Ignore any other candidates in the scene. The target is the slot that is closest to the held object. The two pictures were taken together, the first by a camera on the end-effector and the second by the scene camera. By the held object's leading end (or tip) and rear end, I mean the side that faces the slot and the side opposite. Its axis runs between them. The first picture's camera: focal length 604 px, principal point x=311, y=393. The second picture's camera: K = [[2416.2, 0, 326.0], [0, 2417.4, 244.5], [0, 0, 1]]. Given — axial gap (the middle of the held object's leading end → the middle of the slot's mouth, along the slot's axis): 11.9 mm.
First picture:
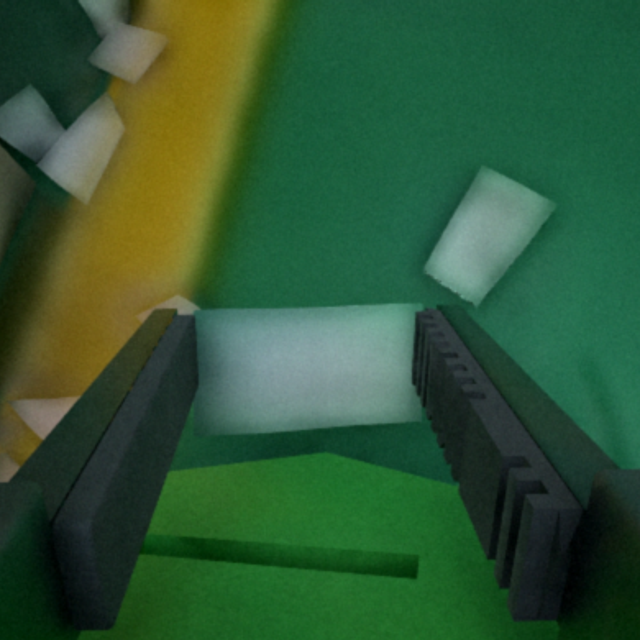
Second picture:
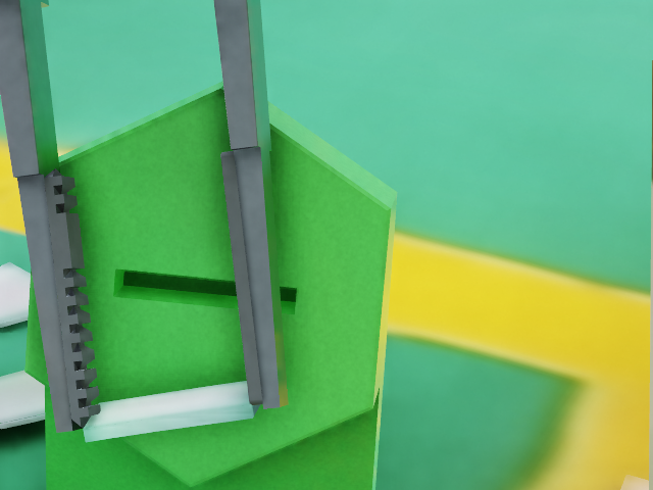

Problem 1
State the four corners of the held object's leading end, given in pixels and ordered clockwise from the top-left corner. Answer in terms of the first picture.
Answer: x=196, y=431, x=417, y=423, x=421, y=428, x=194, y=436

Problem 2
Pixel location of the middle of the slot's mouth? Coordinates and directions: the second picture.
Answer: x=204, y=291

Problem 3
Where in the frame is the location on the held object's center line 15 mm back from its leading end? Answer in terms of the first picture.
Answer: x=305, y=341

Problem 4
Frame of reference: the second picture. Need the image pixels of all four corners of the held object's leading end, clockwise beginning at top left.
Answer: x=99, y=401, x=266, y=377, x=268, y=390, x=102, y=414

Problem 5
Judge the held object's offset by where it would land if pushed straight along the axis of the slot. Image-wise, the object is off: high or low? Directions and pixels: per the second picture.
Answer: Low

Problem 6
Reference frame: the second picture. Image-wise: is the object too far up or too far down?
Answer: Too far down

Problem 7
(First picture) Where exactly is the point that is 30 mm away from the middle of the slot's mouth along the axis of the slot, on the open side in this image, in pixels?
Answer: x=260, y=340

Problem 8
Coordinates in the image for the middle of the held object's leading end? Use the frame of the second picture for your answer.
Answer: x=183, y=396

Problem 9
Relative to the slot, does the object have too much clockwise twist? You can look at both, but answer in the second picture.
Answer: No.

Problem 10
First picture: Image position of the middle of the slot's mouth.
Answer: x=268, y=554

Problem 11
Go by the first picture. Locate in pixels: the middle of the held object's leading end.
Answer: x=308, y=430

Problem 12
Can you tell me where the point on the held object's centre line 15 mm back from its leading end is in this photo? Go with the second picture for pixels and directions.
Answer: x=174, y=415

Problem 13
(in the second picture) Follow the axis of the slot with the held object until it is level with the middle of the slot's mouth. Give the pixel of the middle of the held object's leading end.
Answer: x=192, y=382

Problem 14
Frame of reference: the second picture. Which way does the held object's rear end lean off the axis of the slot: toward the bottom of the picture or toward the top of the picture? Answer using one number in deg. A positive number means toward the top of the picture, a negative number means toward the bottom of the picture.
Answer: -1

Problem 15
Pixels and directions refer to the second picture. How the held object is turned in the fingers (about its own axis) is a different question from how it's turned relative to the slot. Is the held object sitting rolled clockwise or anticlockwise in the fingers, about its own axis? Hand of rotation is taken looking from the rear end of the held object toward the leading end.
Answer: anticlockwise

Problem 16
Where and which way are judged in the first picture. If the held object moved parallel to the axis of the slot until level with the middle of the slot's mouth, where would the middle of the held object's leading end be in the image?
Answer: x=309, y=496

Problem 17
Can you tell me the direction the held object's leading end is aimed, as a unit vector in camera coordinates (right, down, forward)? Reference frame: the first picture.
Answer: [0.03, 0.98, 0.20]

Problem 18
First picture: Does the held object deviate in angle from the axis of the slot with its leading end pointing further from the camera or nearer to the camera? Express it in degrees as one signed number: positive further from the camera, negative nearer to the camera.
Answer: -1

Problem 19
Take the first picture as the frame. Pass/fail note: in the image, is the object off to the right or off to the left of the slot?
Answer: Off to the right

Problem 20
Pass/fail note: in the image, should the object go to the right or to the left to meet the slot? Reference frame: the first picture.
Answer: To the left
